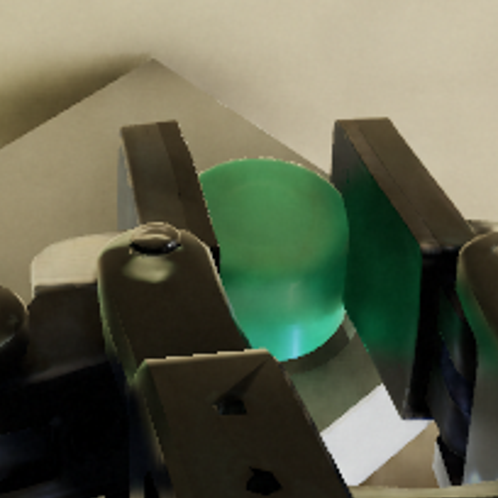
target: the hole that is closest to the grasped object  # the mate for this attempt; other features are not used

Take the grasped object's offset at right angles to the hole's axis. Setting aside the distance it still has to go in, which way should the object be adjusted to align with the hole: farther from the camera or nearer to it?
Farther
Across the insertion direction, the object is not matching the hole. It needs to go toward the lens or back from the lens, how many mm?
Back from the lens, 4.3 mm.
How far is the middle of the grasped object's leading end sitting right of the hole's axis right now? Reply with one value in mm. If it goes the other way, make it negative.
-1.9
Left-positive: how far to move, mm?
-1.9 mm
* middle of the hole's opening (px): (268, 305)
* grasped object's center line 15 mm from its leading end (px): (260, 214)
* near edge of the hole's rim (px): (263, 375)
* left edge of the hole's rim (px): (180, 297)
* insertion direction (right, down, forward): [0.07, 0.72, 0.69]
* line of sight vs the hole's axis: 41°
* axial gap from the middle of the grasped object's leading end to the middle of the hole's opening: 6.9 mm
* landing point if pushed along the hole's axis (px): (252, 328)
